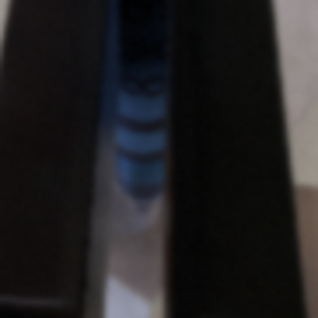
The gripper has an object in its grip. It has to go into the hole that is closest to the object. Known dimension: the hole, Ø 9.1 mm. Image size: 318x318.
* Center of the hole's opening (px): (124, 202)
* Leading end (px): (142, 205)
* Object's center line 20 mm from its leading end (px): (143, 121)
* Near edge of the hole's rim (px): (120, 234)
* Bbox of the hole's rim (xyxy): [86, 172, 161, 234]
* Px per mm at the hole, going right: 8.3

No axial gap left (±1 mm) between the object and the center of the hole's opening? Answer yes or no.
Yes
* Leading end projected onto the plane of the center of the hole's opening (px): (142, 206)

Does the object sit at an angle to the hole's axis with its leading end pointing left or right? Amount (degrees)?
2.9° right

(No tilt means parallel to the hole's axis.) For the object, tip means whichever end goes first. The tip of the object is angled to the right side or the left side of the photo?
It is angled to the right side.

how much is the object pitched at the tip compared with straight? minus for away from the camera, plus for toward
-10.5°

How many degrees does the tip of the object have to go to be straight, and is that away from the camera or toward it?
10.5°, toward the camera
